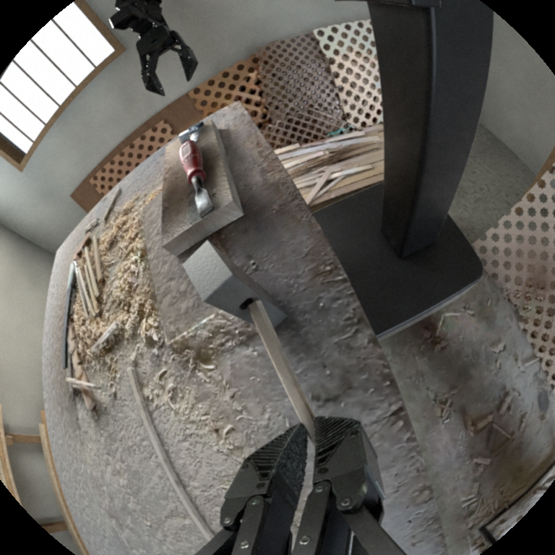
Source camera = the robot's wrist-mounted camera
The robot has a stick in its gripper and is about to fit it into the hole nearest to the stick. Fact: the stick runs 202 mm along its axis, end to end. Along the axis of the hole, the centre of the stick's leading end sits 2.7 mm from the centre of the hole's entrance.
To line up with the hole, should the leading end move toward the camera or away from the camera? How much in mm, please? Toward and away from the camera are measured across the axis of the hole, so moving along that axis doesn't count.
2 mm toward
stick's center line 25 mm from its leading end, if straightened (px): [273, 329]
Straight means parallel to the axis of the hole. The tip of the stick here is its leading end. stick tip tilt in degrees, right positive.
13
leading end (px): [254, 303]
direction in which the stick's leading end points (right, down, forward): [-0.42, -0.85, 0.31]
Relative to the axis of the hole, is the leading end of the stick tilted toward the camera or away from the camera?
toward
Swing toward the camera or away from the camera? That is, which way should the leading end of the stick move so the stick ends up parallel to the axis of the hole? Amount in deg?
13 degrees away
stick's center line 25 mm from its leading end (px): [268, 334]
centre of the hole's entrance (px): [246, 303]
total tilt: 18 degrees
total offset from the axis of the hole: 5 mm
